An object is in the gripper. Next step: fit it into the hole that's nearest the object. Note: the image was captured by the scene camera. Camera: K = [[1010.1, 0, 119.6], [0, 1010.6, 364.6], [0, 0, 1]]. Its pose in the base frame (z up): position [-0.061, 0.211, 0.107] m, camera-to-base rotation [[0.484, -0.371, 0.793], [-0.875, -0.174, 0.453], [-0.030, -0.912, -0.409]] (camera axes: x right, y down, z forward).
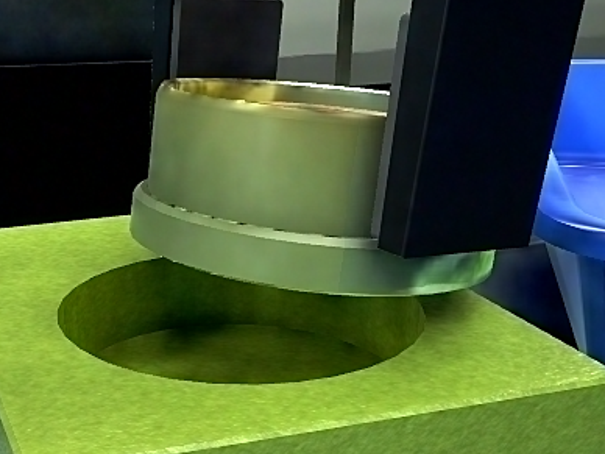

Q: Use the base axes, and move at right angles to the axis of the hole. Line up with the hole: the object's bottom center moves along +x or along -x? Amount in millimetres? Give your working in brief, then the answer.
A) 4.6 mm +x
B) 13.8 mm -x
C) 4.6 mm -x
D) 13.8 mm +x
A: Move right ≈ -13.5 mm, along [0.35, -0.94, 0.00]
Move farther from the camera ≈ -9.7 mm, along [0.94, 0.35, 0.00]
x: -13.5 × 0.35 + -9.7 × 0.94 = -13.8 mm
Final answer: B
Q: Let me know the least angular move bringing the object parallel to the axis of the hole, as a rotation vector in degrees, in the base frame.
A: [-3, -6, 0]
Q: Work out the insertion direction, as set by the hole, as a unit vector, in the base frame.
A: [0.00, 0.00, -1.00]
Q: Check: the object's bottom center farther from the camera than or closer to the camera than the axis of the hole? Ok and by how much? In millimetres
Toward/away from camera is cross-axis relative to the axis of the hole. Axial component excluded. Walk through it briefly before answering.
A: Bottom at (305, 249), hole at (237, 307)
Gap along the axis ≈ 9.6 mm
Pushed straight in, it lands at (303, 292)
Its miss has a component of 16.2 px farther from the camera
Scale that way ≈ 1.67 px/mm
Offset = 16.2 / 1.67 = 9.7 mm
Final answer: Farther, 9.7 mm
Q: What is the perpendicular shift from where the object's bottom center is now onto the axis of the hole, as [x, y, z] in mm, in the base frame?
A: [-13.8, 9.2, 0.0]
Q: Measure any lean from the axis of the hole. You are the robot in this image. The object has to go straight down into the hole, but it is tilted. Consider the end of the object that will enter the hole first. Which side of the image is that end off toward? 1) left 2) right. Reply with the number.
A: 1
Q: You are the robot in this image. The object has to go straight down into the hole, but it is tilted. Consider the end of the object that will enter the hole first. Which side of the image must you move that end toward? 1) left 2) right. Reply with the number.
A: 2
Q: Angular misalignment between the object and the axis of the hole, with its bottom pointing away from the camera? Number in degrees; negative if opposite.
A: -5
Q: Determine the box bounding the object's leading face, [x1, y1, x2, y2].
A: [128, 211, 489, 301]
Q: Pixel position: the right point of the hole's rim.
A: (424, 311)
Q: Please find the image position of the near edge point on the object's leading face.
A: (311, 297)
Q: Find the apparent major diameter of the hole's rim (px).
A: 367 px
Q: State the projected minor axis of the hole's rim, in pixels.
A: 133 px
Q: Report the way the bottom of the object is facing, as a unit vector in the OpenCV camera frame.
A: [-0.08, 0.94, 0.34]
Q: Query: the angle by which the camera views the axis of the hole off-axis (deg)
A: 69°
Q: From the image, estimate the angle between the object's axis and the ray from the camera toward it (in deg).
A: 77°
